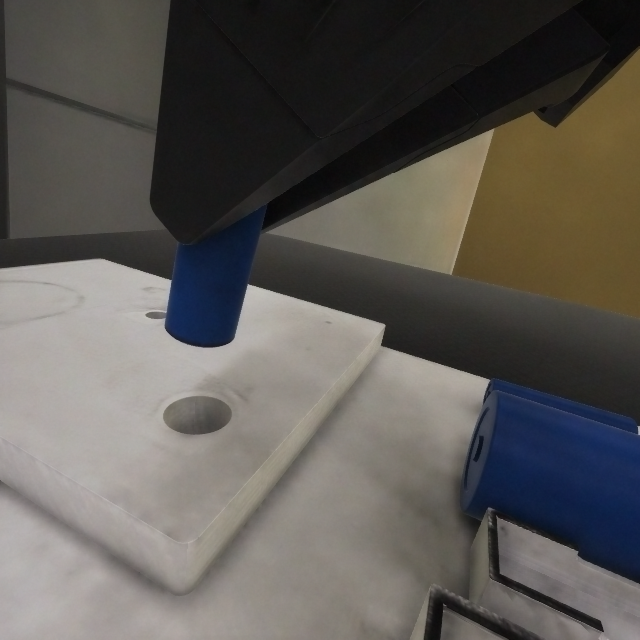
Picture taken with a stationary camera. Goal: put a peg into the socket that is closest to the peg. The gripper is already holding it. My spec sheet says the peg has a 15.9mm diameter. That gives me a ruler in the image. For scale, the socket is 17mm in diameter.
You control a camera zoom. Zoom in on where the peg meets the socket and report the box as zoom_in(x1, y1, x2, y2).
zoom_in(0, 170, 350, 520)
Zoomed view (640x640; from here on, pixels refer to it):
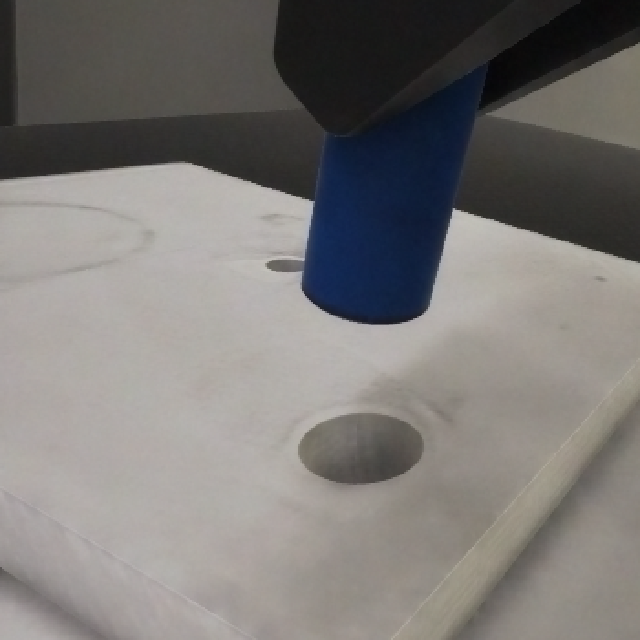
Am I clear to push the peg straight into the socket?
Not yet. Swing the peg's top 6.6° to the left and 5.3° away from the viewer, pivoting on its lower end. Shift the peg 1 mm to the right and 4 mm away from the viewer. Then push it straight in.
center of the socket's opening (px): (362, 444)
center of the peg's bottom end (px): (366, 294)
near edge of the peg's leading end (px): (363, 326)
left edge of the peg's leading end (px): (300, 284)
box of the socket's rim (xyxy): [299, 412, 422, 482]
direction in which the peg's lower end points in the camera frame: [-0.30, 0.88, 0.37]
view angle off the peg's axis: 61.9°
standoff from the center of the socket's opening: 25 mm
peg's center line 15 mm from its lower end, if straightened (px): (374, 180)
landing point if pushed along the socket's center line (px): (355, 459)
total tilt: 8.4°
